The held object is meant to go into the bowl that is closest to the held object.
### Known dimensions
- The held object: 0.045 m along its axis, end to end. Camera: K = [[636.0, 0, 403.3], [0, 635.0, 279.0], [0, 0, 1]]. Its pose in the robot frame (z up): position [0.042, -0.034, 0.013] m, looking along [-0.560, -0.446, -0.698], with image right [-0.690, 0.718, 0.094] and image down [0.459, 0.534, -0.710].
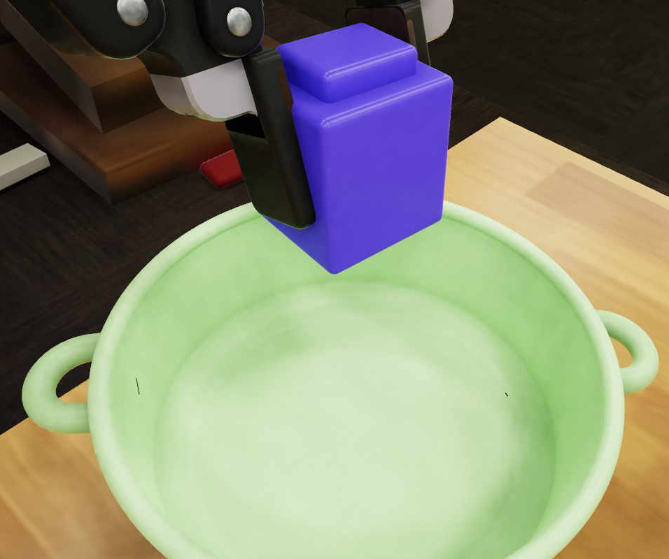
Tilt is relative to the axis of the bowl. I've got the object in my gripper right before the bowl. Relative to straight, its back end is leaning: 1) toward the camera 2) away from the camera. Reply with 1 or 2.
2
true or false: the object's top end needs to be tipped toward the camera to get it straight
true
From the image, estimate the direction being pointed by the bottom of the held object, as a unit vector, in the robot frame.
[-0.01, 0.09, -1.00]
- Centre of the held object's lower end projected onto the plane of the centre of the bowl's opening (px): [346, 328]
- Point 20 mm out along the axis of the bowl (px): [370, 293]
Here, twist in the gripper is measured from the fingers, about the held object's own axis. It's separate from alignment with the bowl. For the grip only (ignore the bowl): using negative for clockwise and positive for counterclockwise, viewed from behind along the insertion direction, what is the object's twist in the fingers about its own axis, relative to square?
-3°
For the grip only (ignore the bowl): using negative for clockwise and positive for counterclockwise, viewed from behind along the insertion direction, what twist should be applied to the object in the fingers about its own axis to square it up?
3°
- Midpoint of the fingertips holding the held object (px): [353, 186]
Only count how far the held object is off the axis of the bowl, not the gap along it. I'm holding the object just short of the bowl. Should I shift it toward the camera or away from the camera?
I should shift it toward the camera.
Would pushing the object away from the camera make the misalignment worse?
Yes
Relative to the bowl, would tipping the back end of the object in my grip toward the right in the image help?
Yes
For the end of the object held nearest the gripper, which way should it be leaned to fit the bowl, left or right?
right
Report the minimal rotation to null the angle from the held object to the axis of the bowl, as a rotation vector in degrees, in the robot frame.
[-5, -1, 0]
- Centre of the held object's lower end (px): [352, 219]
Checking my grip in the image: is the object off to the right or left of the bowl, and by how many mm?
Left, 6.3 mm
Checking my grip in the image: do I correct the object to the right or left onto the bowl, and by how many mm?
Right, 6.3 mm
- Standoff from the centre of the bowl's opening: 42.9 mm
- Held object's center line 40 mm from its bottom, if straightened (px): [359, 75]
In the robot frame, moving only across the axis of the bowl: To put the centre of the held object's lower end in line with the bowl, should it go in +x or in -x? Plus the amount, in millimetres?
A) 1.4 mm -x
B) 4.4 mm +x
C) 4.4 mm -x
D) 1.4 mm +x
A
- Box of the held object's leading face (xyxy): [259, 170, 444, 280]
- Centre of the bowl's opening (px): [366, 339]
